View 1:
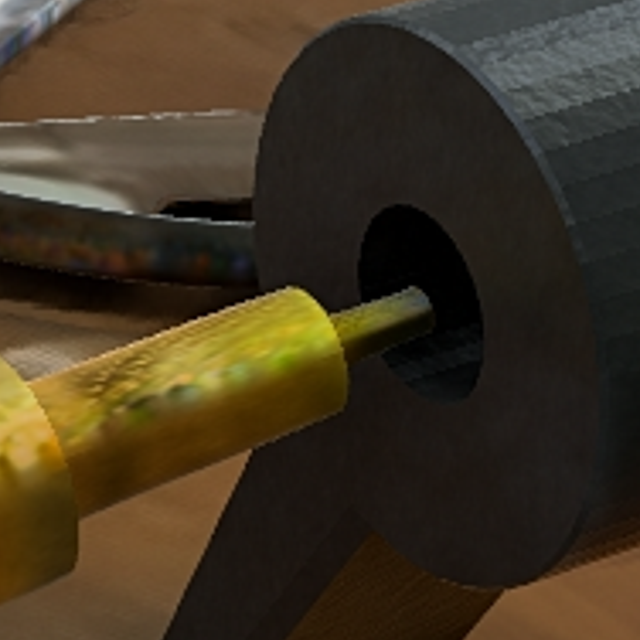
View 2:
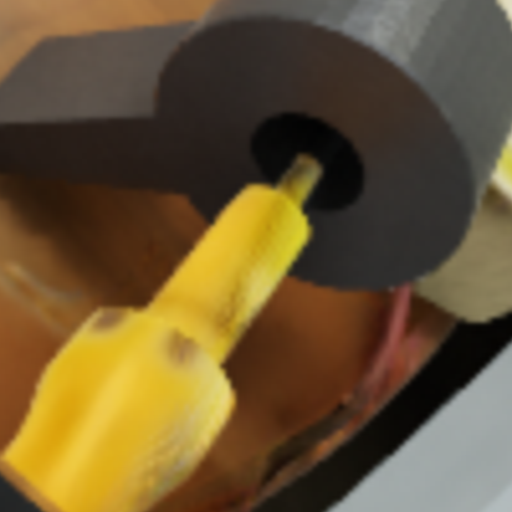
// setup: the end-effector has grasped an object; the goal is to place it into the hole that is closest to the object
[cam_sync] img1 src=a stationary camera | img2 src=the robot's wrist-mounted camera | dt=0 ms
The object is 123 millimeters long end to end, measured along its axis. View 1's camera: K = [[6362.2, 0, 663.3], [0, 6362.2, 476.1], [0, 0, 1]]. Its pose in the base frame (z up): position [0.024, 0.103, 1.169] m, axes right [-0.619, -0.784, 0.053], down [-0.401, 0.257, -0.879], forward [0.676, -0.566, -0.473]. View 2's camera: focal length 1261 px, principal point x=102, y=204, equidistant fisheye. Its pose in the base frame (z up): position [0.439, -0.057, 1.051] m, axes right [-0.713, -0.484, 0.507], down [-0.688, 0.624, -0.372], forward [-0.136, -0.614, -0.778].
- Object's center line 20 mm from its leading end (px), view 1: x=219, y=386
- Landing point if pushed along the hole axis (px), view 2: x=309, y=166
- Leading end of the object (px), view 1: x=420, y=310
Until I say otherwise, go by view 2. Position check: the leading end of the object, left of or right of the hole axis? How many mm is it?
0 mm
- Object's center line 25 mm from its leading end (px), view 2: x=222, y=287
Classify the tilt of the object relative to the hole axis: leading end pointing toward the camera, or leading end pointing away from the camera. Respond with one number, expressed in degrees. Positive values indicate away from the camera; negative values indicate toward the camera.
-4
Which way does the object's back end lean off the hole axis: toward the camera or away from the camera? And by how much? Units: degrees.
4° away
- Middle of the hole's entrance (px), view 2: x=307, y=163
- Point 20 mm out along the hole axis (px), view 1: x=222, y=366
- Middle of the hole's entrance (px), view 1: x=420, y=307
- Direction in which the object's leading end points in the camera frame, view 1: [0.80, -0.32, 0.51]
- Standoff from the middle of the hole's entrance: 0 mm
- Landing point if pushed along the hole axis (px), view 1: x=424, y=309
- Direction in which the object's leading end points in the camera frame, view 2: [0.54, -0.64, 0.55]
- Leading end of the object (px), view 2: x=308, y=167
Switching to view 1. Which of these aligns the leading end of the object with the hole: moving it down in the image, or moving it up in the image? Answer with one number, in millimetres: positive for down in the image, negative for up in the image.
0
